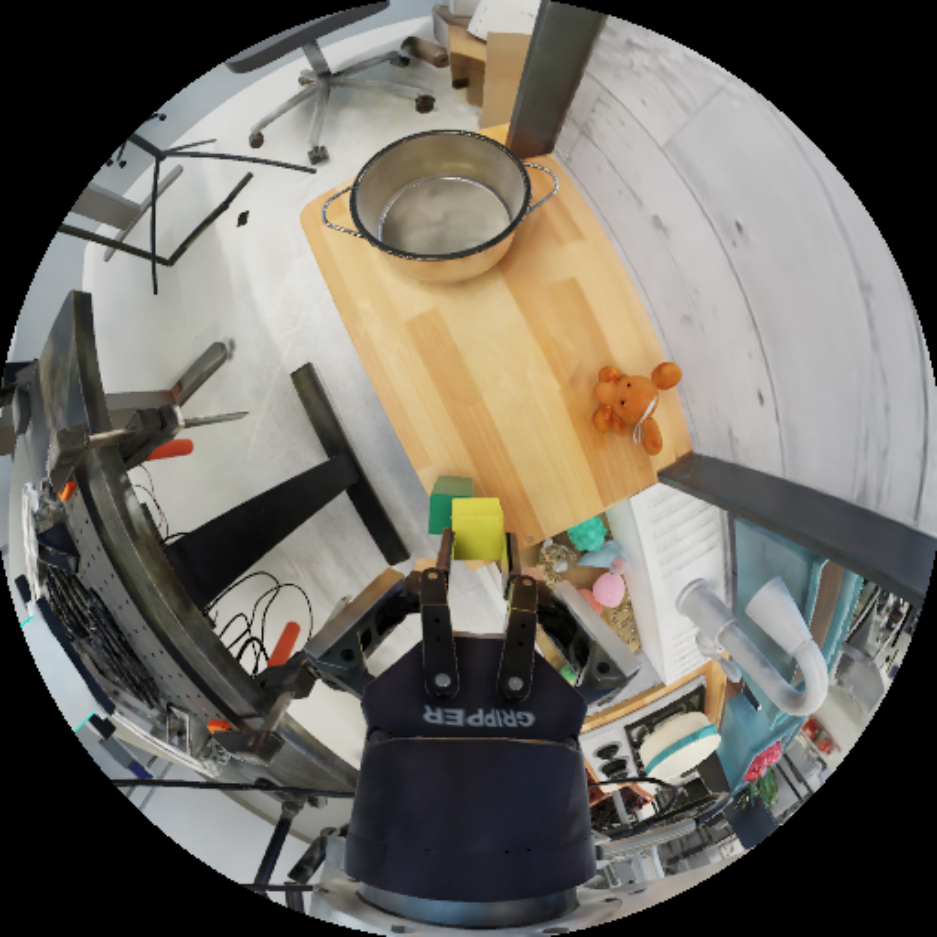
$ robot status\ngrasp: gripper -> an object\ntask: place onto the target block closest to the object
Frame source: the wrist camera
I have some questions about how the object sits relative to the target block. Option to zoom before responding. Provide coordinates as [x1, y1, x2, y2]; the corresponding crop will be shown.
[360, 410, 550, 600]
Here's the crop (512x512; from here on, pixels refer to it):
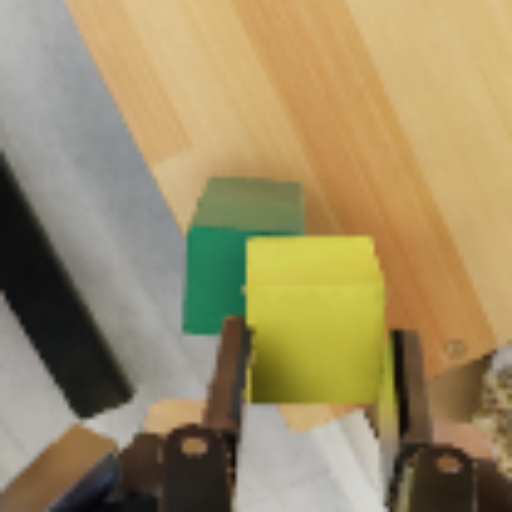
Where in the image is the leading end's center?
(309, 291)
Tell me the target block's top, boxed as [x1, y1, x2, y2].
[181, 224, 306, 344]
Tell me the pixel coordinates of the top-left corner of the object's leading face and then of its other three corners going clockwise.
(248, 237), (370, 235), (367, 342), (251, 344)
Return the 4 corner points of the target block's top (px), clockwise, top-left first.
(187, 224), (306, 235), (295, 344), (181, 334)
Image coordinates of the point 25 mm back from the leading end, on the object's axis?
(314, 339)
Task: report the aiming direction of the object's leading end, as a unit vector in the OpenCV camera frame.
[-0.03, -0.27, 0.96]
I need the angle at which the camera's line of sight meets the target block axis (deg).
20.4°
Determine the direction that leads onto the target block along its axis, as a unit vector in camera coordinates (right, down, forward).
[0.00, -0.20, 0.98]
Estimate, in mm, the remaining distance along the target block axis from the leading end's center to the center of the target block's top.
Can't tell exactly from this far: about 0 to 12 mm. A closer look would help.
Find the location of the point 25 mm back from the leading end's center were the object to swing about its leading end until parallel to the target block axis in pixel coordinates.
(311, 332)
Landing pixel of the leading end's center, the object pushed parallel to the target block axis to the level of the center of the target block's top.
(309, 285)
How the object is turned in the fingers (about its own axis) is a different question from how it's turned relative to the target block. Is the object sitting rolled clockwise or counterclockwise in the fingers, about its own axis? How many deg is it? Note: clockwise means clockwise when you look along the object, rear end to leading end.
counterclockwise, 5.6°
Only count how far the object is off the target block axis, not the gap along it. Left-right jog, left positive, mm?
16.5 mm
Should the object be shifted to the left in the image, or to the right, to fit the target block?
It should be shifted to the left.
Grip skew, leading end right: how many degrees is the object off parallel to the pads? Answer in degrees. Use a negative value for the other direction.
-3.3
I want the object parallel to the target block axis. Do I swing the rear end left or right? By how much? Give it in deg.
left, 1.8°
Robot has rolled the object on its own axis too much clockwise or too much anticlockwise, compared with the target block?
anticlockwise
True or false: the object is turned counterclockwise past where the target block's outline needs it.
True
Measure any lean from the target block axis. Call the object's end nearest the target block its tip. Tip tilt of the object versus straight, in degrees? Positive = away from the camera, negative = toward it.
-3.9°
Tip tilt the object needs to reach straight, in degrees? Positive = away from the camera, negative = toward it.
+3.9°
